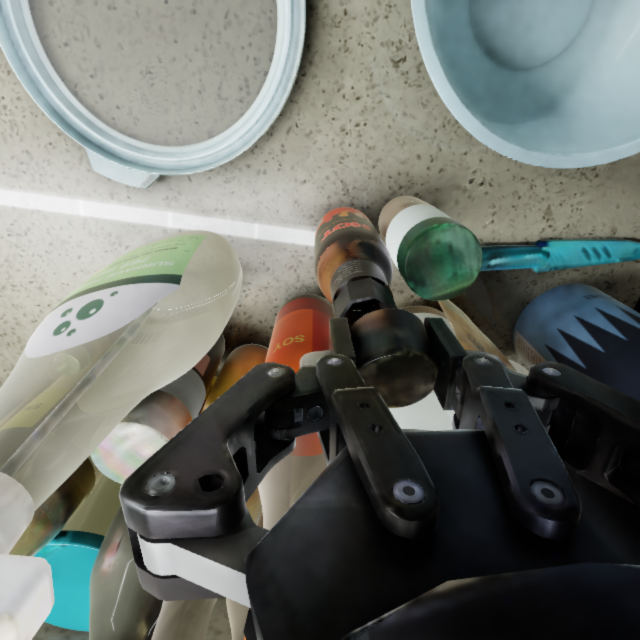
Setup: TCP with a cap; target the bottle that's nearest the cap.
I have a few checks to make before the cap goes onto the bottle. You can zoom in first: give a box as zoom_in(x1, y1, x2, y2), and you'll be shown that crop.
zoom_in(310, 260, 480, 430)
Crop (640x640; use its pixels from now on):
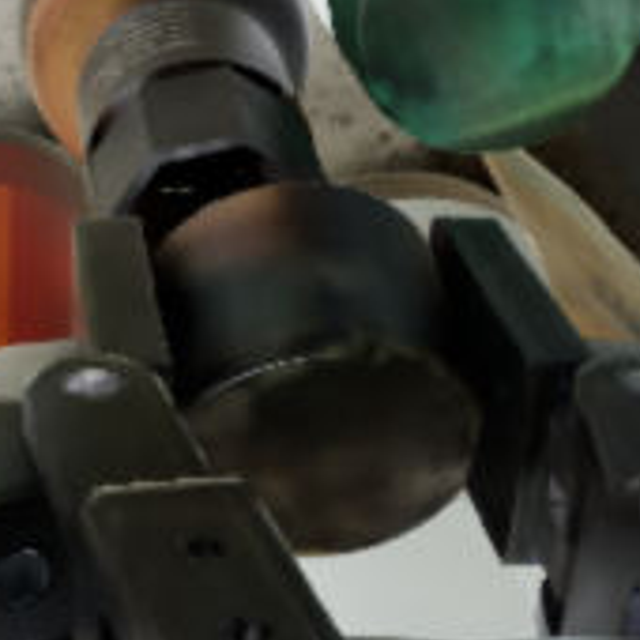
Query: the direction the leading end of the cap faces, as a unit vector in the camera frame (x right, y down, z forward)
[-0.01, -0.66, 0.75]
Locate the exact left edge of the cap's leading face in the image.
(141, 327)
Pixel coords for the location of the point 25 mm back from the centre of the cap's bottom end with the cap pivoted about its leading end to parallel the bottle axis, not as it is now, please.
(325, 416)
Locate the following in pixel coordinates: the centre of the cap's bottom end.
(285, 294)
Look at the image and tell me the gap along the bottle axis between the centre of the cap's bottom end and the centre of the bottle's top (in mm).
5.3 mm
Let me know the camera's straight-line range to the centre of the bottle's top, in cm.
17.5 cm
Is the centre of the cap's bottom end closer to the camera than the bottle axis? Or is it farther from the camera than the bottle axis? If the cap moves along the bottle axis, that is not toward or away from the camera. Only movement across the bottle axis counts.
Farther
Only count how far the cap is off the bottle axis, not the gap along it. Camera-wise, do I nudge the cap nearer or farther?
nearer
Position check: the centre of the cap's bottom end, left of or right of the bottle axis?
Right
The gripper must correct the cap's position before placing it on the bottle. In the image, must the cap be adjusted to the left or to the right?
To the left
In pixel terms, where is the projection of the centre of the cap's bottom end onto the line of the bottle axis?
(227, 264)
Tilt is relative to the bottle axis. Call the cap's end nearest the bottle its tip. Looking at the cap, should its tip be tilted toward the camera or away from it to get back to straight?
away
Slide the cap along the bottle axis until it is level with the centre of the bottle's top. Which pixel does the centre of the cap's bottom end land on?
(278, 273)
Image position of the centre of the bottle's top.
(221, 243)
